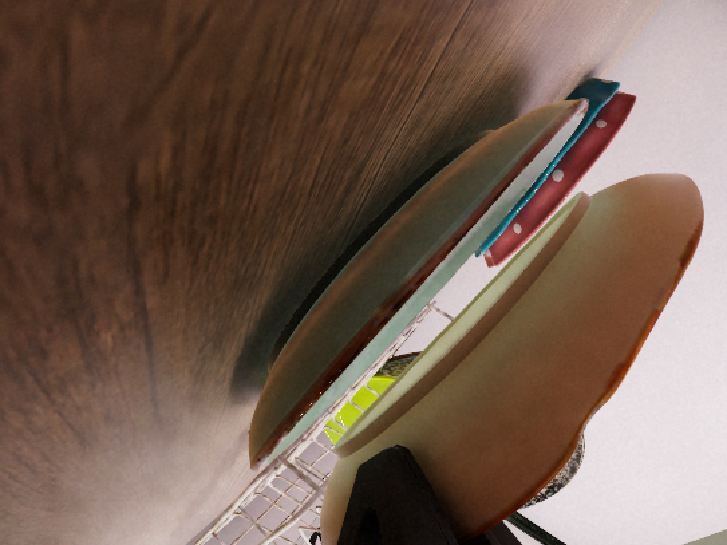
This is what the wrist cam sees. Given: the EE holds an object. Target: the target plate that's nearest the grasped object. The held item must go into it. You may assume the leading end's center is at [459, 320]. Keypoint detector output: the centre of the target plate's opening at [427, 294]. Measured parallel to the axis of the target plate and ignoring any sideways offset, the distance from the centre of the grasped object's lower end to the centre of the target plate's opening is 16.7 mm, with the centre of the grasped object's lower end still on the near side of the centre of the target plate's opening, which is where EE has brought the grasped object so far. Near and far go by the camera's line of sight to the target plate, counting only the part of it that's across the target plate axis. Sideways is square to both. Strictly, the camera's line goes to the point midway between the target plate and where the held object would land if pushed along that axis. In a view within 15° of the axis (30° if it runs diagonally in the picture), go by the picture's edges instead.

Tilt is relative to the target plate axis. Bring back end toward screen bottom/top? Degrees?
Toward screen top, 2°

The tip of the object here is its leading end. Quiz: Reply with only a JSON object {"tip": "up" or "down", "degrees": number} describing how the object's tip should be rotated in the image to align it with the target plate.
{"tip": "down", "degrees": 2}

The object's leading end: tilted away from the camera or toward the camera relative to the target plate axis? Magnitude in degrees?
0°
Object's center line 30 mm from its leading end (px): [514, 370]
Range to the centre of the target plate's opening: 19.7 cm
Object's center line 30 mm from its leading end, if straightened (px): [516, 368]
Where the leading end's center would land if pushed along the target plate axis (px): [427, 292]
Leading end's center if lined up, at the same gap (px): [457, 320]
